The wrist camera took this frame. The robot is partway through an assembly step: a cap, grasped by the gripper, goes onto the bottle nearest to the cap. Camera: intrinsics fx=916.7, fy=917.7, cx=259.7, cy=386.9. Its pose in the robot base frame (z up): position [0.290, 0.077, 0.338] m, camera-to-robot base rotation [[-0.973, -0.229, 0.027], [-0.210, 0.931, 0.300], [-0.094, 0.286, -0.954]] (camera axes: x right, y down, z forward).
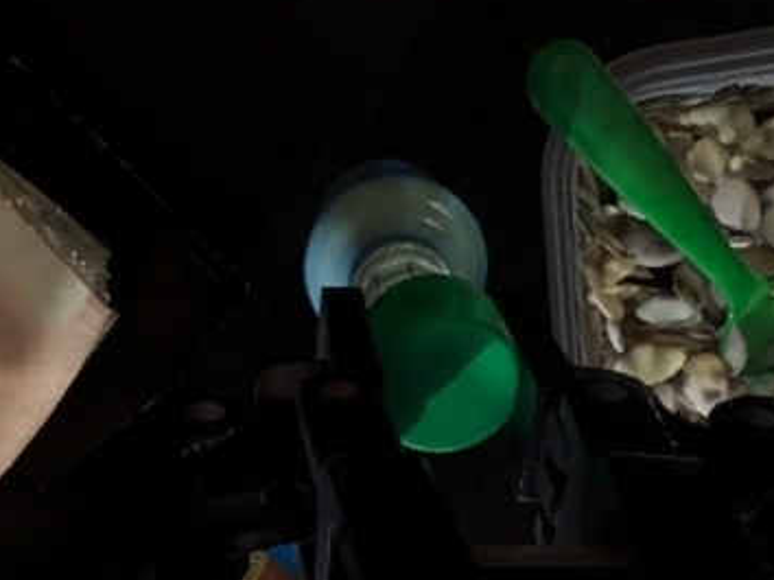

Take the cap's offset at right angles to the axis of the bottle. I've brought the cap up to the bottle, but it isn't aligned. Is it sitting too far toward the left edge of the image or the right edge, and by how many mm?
The right edge, 2 mm

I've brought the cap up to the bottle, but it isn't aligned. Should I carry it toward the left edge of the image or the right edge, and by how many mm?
The left edge, 2 mm

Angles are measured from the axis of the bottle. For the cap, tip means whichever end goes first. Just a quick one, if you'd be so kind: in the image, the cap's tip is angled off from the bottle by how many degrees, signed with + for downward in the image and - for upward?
-11°

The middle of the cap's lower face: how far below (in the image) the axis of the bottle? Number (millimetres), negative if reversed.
-1

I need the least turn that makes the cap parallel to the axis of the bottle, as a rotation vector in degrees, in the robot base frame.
[10, 7, 0]

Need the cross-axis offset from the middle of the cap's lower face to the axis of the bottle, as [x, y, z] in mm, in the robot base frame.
[1.7, 1.4, 0.0]

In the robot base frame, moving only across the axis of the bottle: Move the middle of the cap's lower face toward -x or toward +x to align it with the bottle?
+x

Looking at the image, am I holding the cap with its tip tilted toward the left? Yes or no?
Yes

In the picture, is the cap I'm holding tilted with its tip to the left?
Yes
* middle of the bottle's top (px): (410, 324)
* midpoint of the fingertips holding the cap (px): (416, 336)
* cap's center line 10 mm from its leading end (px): (437, 364)
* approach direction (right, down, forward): [0.09, -0.29, 0.95]
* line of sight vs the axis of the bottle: 13°
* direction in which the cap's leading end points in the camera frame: [0.00, -0.47, 0.88]

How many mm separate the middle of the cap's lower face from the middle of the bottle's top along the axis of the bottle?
Hard to tell from nearly end-on: roughly 7 to 26 mm. A side view would help.
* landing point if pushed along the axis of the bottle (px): (420, 319)
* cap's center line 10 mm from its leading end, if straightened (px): (432, 353)
